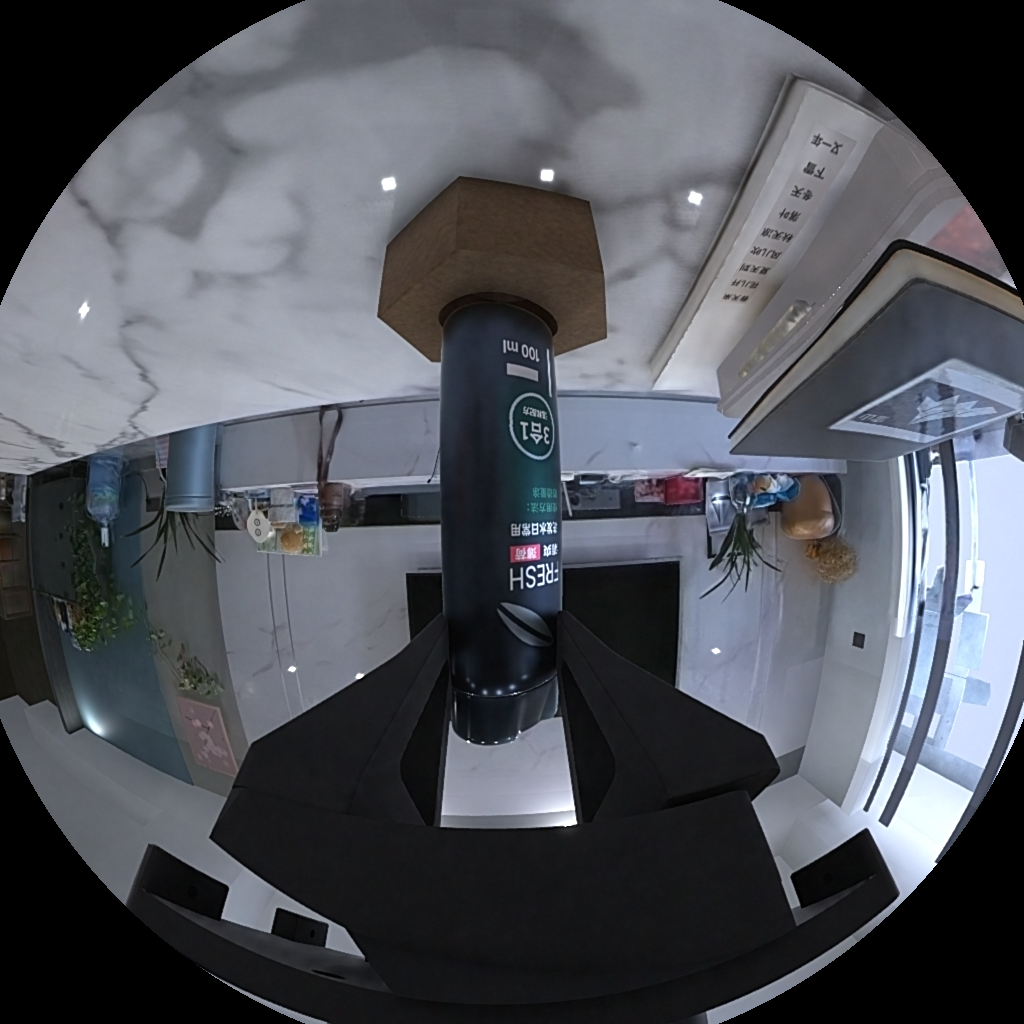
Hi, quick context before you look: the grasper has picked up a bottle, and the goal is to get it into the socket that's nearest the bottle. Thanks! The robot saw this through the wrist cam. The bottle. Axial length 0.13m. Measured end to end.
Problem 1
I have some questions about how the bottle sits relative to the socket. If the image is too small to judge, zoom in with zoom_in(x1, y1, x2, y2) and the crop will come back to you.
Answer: zoom_in(260, 290, 880, 910)
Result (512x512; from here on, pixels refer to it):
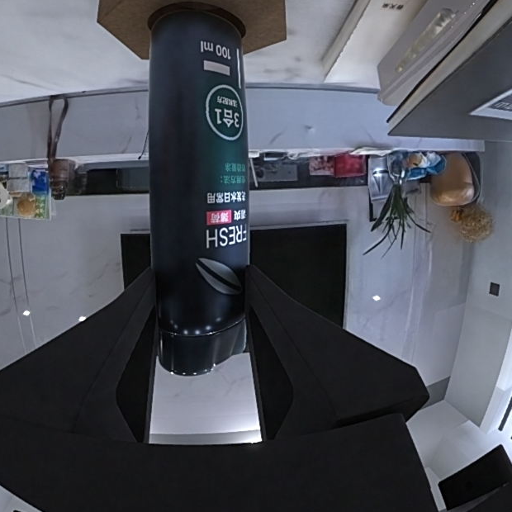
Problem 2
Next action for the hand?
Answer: Move the bottle 3.6 mm away from the camera. Then push it straight in.
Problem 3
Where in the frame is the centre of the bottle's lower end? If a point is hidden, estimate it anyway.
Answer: (197, 27)
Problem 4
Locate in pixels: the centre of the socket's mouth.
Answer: (198, 28)
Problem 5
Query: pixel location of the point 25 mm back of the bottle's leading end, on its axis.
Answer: (198, 85)
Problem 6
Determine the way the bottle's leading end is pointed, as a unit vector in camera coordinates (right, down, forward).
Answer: [-0.02, -1.00, 0.01]
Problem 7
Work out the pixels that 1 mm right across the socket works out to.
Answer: 2.5
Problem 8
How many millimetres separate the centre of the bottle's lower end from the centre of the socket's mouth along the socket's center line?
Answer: 1.9 mm
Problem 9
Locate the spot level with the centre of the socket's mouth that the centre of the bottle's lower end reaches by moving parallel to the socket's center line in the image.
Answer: (197, 23)
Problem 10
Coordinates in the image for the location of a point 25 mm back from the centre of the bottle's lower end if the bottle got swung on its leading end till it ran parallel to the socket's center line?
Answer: (199, 85)
